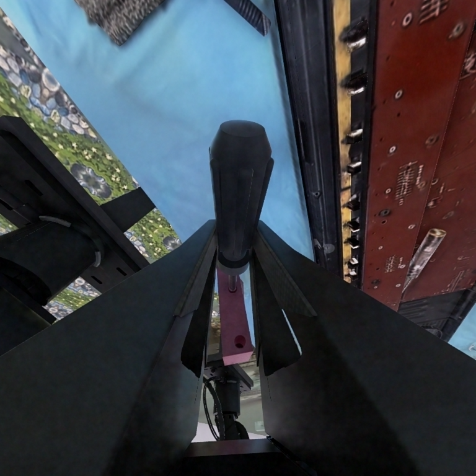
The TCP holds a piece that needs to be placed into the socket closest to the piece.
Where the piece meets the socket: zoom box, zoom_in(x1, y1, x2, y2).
zoom_in(200, 240, 300, 340)
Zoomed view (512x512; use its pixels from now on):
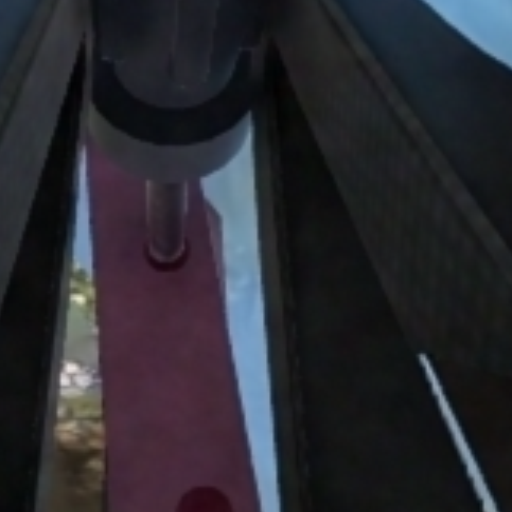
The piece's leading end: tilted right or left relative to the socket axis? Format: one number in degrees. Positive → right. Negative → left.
-1
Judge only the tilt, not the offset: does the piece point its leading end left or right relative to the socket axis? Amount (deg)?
1° left
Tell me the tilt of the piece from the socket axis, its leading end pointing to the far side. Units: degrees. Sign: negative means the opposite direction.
+8
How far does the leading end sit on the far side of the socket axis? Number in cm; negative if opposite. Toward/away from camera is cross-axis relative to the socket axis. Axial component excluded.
0.0
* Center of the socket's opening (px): x=166, y=250
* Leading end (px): x=166, y=247
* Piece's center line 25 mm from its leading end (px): x=170, y=193
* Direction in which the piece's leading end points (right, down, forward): [-0.05, 0.60, 0.80]
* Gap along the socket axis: 0.2 cm
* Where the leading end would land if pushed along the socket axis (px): x=166, y=252
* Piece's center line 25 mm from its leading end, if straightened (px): x=166, y=173
